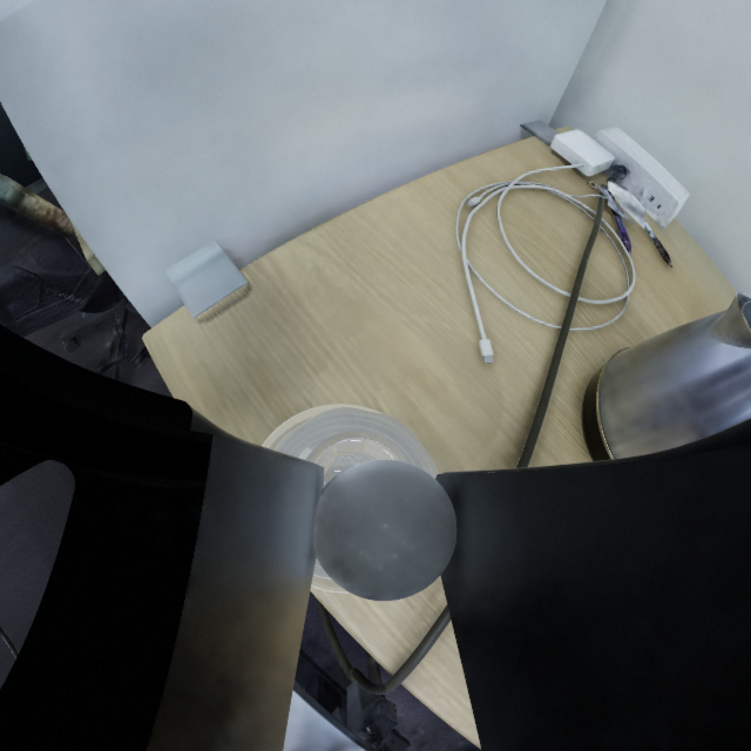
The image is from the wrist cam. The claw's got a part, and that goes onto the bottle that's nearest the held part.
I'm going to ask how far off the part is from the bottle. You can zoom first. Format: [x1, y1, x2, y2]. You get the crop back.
[240, 440, 540, 740]
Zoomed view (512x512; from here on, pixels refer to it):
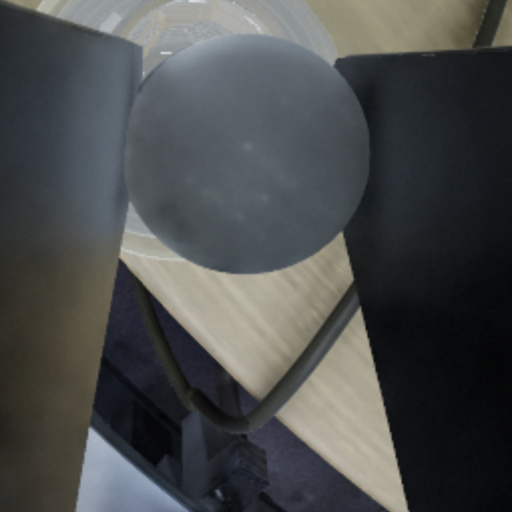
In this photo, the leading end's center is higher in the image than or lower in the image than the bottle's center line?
lower
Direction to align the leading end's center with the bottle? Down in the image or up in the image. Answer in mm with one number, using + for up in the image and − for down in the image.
10
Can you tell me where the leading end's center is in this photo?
(238, 151)
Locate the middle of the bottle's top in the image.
(204, 74)
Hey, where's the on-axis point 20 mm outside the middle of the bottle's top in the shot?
(216, 57)
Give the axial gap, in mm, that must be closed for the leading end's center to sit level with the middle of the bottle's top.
Hard to tell when looking along the axis: about 1 to 12 mm. A look from the side would settle it.
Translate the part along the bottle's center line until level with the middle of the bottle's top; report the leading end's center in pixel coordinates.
(231, 149)
